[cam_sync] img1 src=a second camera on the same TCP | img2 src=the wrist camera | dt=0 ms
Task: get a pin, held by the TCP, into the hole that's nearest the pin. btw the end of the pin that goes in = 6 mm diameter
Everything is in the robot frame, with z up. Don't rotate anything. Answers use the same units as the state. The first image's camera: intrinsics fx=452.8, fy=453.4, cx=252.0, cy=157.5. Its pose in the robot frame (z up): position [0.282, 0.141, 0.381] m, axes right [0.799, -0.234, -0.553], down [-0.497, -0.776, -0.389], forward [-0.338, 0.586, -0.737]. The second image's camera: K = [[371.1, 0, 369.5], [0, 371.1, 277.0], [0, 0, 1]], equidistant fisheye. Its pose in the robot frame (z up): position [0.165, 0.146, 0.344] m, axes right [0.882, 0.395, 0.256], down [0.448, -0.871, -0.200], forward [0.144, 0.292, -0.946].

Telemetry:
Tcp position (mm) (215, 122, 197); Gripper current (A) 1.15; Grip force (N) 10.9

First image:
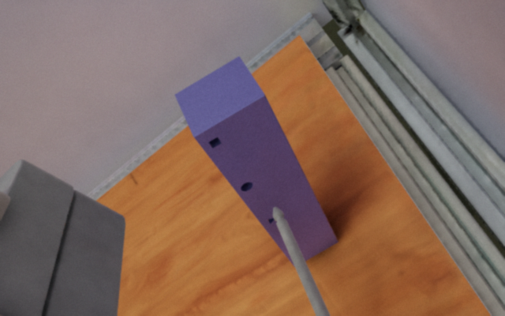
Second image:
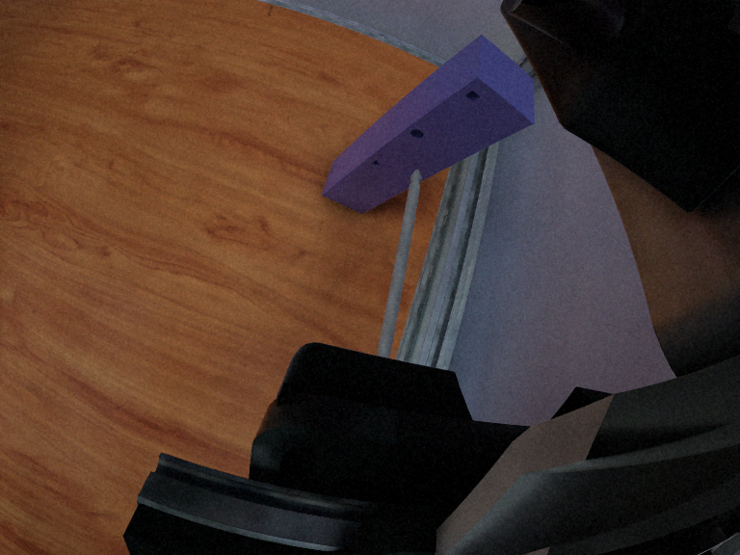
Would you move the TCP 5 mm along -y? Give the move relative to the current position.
(0, -5, 0)
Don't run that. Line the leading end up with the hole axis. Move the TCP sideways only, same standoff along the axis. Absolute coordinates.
(208, 121, 204)
